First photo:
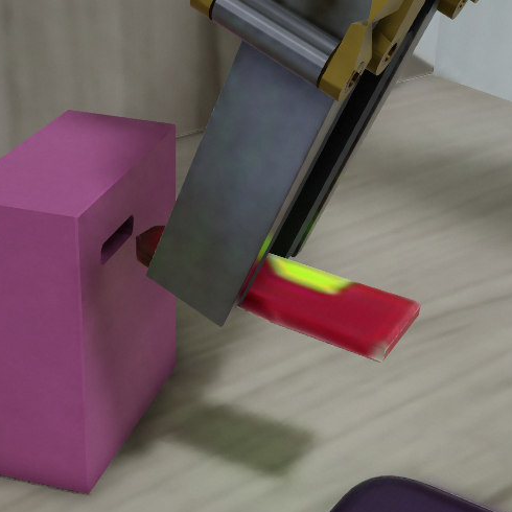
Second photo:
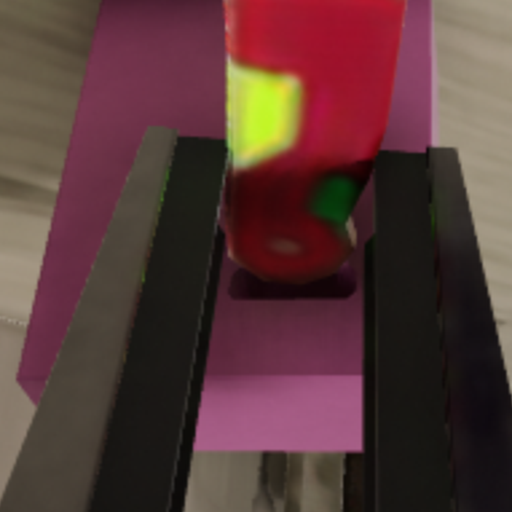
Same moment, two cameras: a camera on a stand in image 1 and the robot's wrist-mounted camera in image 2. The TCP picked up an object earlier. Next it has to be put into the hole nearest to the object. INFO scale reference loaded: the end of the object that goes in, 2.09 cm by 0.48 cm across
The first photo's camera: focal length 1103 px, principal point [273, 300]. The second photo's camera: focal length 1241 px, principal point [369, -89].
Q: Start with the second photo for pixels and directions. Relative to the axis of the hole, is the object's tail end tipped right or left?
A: right
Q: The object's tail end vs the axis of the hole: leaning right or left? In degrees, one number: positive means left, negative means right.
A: -11
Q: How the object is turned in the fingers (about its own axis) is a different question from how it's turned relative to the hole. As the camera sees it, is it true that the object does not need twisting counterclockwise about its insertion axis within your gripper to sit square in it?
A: Yes
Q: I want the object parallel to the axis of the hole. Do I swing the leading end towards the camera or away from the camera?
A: away
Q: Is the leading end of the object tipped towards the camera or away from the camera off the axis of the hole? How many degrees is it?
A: towards, 2°
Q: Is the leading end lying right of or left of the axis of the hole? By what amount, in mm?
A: left, 0.5 mm
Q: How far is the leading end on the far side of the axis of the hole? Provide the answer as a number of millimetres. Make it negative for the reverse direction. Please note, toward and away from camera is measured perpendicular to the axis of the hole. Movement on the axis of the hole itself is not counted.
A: -1.6
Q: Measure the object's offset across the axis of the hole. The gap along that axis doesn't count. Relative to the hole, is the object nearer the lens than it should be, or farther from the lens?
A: Nearer
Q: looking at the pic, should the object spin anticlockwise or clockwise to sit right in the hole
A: clockwise
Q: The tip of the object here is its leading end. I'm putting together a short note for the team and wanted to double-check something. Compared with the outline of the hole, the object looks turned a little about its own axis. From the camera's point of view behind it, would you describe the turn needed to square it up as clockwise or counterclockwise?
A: Clockwise
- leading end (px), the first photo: [141, 237]
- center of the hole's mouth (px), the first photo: [117, 239]
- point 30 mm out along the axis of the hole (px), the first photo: [230, 257]
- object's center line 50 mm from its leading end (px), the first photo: [320, 301]
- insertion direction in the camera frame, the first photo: [-0.96, -0.16, 0.21]
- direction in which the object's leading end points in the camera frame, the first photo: [-0.89, -0.32, 0.31]
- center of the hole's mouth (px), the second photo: [293, 283]
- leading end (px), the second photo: [287, 274]
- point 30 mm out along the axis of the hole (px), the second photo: [267, 192]
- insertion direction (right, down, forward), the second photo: [0.08, 0.67, 0.74]
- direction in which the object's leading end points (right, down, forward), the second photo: [-0.09, 0.74, 0.67]
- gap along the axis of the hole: 6.4 mm
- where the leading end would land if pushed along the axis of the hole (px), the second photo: [292, 292]
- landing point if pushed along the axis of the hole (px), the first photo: [117, 233]
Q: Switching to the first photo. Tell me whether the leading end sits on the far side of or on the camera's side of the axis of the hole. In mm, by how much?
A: camera's side, 0.8 mm
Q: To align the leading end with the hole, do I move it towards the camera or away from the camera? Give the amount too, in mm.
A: away, 0.8 mm
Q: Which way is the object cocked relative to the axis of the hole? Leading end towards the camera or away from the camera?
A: away
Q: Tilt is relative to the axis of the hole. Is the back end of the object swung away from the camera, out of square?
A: No
